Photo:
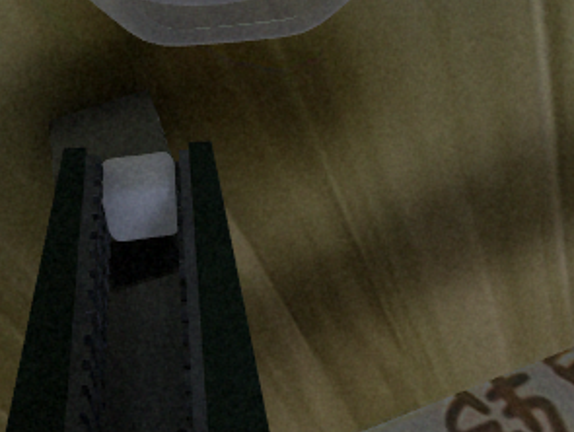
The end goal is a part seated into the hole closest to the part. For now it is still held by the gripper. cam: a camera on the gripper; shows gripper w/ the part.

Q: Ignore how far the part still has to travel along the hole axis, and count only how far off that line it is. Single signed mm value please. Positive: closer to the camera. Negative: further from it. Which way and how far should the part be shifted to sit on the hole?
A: -2.9
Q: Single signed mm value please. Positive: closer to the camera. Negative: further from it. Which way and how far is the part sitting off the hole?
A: 2.9
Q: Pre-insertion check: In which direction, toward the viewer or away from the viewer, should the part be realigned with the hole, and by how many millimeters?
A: Away from the viewer, 2.9 mm
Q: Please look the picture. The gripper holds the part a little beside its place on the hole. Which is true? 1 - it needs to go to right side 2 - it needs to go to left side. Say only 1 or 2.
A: 2
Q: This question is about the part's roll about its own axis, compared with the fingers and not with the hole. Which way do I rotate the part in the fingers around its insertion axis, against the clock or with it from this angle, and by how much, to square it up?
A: With the clock, 6°
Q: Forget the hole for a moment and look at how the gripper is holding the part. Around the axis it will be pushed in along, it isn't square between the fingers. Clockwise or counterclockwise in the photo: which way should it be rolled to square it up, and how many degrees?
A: clockwise, 6 degrees
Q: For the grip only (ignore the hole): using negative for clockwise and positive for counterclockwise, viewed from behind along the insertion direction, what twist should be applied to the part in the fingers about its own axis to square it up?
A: -6°
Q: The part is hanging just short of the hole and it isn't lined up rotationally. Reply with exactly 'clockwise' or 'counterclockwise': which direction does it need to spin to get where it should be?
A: counterclockwise
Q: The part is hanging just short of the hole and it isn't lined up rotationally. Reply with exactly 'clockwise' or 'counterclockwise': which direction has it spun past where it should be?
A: clockwise
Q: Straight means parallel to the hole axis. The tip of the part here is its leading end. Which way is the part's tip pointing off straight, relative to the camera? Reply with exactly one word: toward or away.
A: away
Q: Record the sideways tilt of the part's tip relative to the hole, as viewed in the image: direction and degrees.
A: Left, 6°
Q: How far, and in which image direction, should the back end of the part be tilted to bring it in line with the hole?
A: 6° to the left
